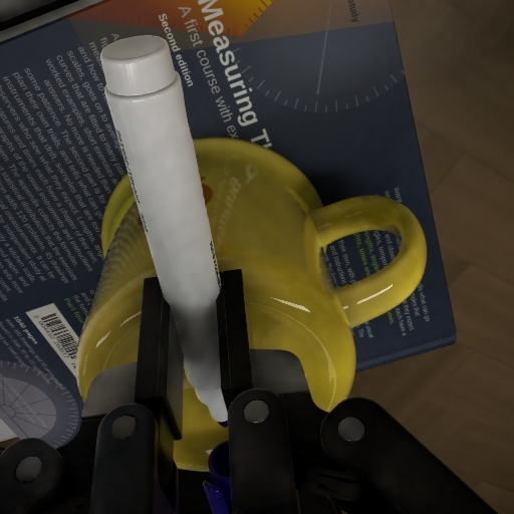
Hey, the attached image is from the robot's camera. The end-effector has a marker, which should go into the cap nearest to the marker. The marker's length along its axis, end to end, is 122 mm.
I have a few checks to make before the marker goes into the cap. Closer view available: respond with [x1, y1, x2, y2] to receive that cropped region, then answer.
[150, 334, 330, 514]
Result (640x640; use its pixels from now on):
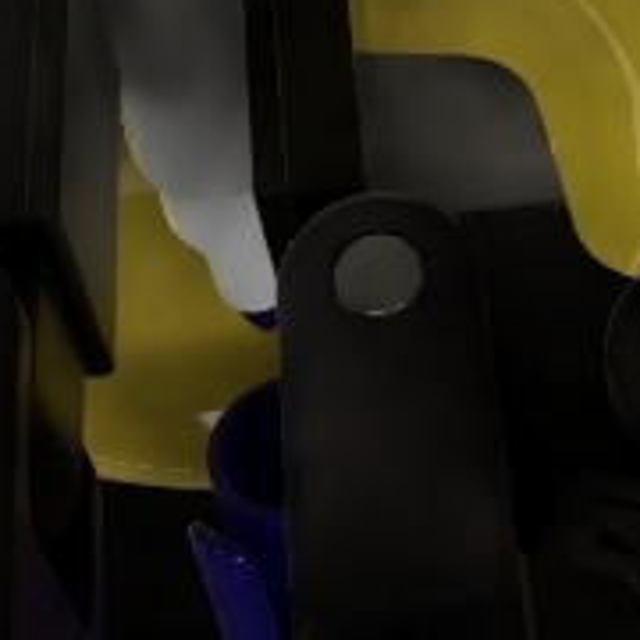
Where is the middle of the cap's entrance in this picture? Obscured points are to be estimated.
(292, 443)
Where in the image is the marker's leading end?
(269, 325)
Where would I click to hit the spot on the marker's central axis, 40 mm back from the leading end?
(197, 29)
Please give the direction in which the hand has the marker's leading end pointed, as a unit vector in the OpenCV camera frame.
[0.10, 0.76, 0.64]
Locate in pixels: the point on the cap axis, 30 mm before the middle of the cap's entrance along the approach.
(233, 205)
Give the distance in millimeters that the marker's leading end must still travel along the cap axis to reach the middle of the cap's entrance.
7.6 mm
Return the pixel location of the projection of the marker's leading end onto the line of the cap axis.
(278, 387)
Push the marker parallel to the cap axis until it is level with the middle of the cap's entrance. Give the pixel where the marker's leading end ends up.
(282, 381)
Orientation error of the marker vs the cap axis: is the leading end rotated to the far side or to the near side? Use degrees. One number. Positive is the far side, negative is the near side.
7
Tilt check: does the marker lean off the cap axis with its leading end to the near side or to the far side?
far side
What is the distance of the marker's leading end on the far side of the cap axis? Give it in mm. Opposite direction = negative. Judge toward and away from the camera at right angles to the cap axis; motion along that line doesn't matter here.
7.0
